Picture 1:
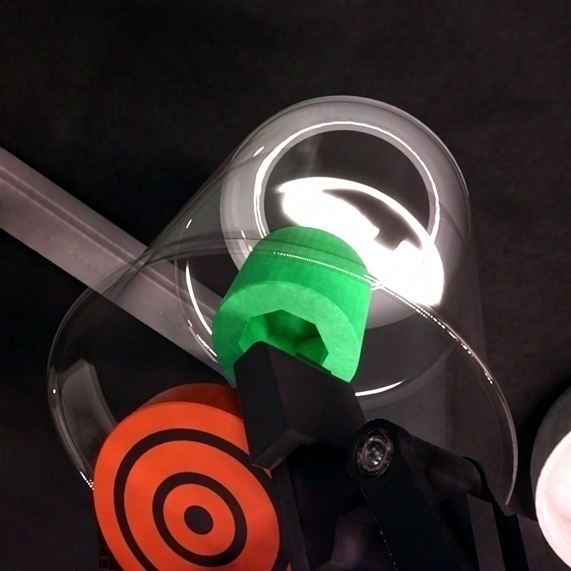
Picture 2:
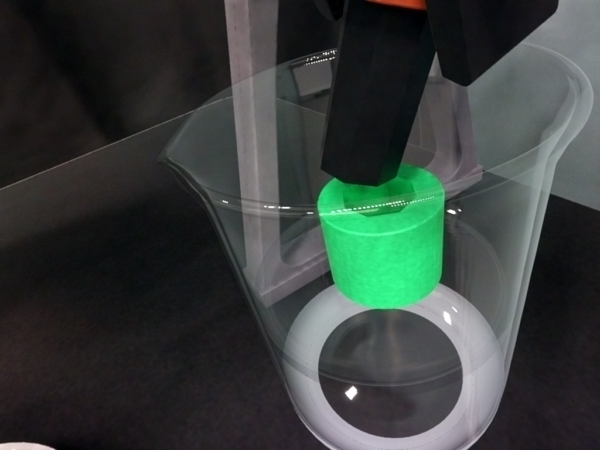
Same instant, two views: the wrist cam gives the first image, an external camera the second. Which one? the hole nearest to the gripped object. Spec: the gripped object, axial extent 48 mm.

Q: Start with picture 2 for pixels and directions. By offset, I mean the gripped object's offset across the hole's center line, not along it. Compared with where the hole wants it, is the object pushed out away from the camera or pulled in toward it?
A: Pulled in

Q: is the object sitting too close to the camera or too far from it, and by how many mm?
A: too close to the camera, 4.3 mm

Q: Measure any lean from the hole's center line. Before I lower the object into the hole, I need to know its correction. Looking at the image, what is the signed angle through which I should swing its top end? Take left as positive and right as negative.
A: 18°

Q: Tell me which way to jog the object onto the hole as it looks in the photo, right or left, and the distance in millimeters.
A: Right, 5.1 millimeters

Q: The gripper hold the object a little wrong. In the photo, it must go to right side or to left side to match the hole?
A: Right side
